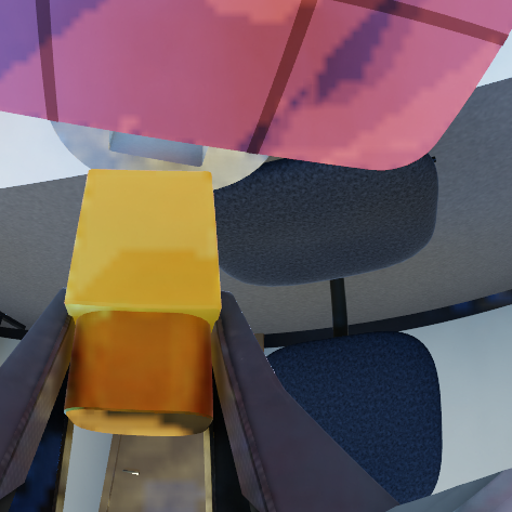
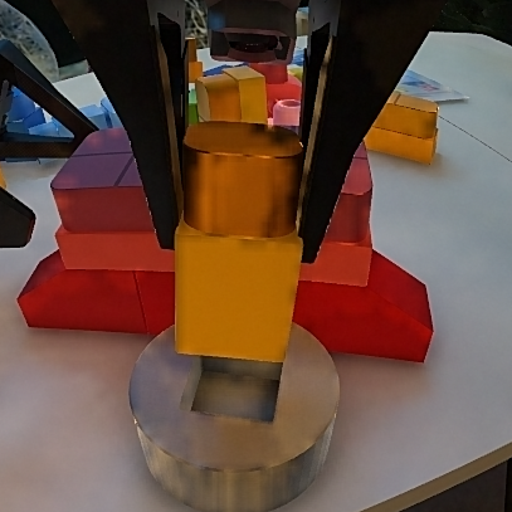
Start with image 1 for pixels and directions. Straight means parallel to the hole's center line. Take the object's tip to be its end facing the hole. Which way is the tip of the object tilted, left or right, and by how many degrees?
Left, 5 degrees
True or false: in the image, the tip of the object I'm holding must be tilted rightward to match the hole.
True
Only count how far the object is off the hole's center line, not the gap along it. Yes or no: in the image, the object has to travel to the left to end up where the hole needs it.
Yes
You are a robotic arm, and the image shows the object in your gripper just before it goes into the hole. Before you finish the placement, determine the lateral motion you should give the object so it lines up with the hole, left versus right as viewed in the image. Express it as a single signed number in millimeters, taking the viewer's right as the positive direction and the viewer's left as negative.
-0.7 mm
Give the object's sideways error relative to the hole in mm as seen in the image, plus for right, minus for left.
+0.7 mm
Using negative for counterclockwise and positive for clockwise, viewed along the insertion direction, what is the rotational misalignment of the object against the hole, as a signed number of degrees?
-8°
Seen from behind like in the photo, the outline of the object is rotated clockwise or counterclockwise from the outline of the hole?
counterclockwise
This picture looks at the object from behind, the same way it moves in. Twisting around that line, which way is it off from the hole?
Counterclockwise.
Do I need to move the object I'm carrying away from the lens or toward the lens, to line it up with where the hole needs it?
I need to move it toward the lens.
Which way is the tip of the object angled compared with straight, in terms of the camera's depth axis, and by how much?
Away from the camera, 7°
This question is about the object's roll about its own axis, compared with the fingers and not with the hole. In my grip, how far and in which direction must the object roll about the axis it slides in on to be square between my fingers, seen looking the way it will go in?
2° clockwise
